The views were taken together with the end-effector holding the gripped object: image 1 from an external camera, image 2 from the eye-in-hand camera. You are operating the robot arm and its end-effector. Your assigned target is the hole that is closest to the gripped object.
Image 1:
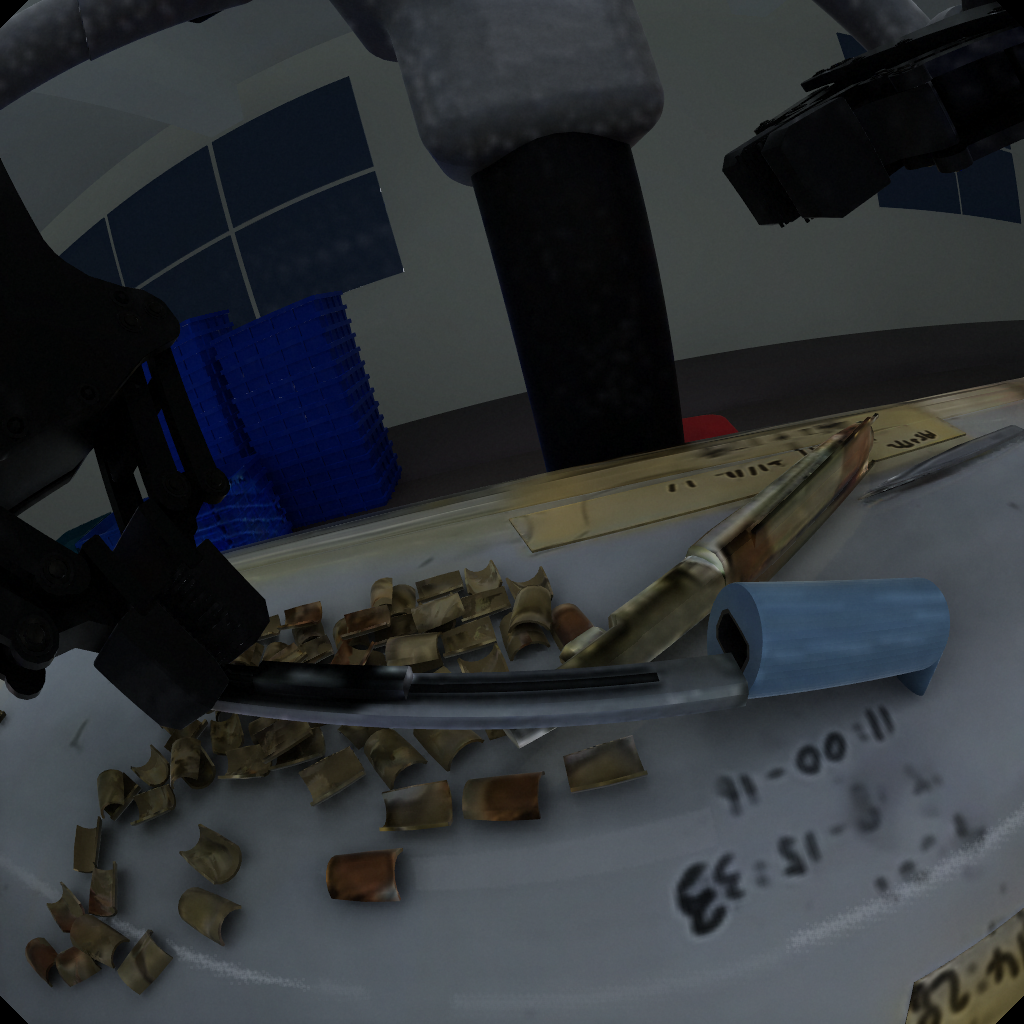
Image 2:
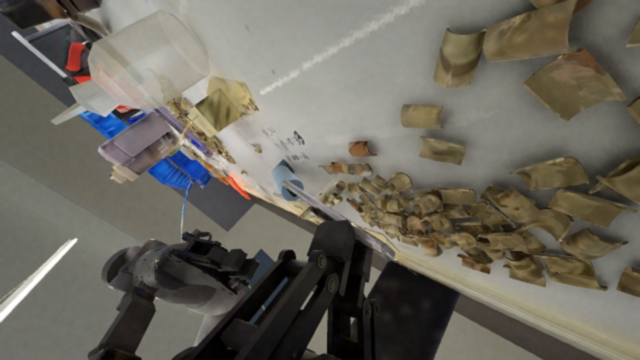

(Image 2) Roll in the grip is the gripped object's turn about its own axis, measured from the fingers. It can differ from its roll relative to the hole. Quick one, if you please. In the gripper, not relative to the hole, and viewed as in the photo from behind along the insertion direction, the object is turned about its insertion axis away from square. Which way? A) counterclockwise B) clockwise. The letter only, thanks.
A
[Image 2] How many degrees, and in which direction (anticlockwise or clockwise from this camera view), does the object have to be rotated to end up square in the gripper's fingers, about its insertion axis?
6°, clockwise
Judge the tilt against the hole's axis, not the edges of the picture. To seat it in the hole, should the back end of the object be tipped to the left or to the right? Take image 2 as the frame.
left
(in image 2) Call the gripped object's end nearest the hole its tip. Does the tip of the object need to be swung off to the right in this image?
Yes.
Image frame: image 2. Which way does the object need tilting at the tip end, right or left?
Right
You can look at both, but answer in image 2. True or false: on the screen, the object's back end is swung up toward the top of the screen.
True
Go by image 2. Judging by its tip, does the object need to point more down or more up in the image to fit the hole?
up
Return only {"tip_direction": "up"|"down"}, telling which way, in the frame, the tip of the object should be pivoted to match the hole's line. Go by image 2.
{"tip_direction": "up"}
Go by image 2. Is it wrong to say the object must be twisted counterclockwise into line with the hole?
Yes
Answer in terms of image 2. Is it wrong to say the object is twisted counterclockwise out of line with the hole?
No
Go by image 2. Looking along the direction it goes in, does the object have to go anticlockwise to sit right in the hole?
No
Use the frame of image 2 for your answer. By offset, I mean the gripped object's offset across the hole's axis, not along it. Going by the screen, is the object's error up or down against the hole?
The error is up on the screen.
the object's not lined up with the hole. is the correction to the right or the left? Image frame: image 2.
to the right
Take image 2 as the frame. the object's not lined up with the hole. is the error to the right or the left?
to the left
